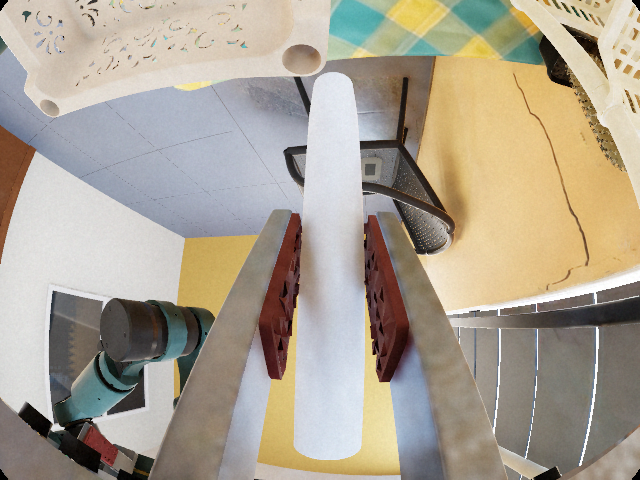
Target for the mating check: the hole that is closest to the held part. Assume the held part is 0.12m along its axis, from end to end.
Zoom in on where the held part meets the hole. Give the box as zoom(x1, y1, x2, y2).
zoom(230, 0, 440, 210)
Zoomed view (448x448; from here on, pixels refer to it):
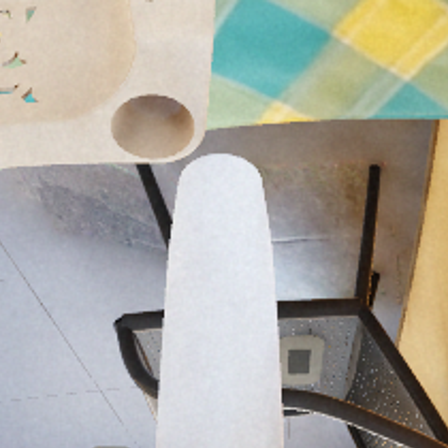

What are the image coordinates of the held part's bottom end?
(220, 183)

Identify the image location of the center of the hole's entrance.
(152, 127)

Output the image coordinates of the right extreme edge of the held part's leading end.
(261, 187)

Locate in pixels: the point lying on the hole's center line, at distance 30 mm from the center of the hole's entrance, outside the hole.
(140, 230)

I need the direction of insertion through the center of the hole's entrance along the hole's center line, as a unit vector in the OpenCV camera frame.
[0.02, -0.95, 0.30]

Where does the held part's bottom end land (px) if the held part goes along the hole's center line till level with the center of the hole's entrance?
(219, 142)

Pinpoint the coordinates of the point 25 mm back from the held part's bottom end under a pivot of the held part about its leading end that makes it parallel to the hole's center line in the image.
(221, 284)

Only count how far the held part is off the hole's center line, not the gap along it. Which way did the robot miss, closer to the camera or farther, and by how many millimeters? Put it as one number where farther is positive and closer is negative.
+3 mm
